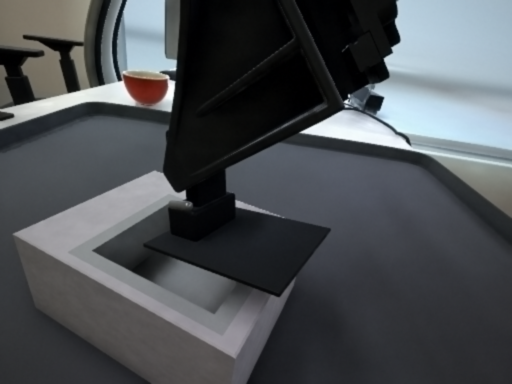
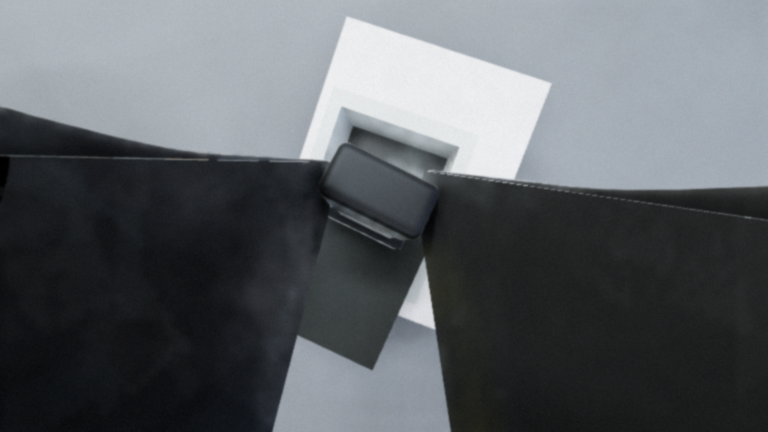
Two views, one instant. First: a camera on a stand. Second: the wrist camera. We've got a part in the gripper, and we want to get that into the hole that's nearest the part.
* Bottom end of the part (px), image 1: (241, 238)
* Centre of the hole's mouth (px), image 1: (188, 244)
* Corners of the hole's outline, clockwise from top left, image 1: (91, 250), (172, 201), (269, 239), (214, 314)
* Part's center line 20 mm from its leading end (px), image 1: (240, 200)
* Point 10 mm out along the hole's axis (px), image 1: (188, 230)
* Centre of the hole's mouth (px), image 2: (375, 196)
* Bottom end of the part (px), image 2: (346, 261)
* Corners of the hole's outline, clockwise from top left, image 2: (341, 106), (459, 147), (408, 284), (295, 242)
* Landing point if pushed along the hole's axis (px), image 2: (354, 253)
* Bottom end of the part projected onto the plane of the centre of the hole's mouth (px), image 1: (237, 266)
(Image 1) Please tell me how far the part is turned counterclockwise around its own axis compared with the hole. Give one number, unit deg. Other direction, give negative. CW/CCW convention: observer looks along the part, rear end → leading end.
-6
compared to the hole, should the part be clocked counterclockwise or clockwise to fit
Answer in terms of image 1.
counterclockwise
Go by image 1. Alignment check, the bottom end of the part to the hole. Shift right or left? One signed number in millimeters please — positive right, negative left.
-27.3
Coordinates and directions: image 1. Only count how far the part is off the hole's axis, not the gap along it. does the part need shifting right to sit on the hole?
no
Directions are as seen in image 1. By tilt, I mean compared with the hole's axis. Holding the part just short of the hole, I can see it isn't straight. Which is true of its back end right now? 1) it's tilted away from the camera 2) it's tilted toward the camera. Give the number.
1
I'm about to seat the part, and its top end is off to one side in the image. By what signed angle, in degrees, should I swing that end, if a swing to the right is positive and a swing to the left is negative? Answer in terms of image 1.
7°
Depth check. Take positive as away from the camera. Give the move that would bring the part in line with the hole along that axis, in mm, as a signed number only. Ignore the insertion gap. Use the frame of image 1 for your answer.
+15.4
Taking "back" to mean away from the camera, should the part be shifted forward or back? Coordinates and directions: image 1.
back
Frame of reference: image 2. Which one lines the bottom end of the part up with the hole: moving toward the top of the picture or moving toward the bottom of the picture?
Up
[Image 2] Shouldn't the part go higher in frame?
Yes
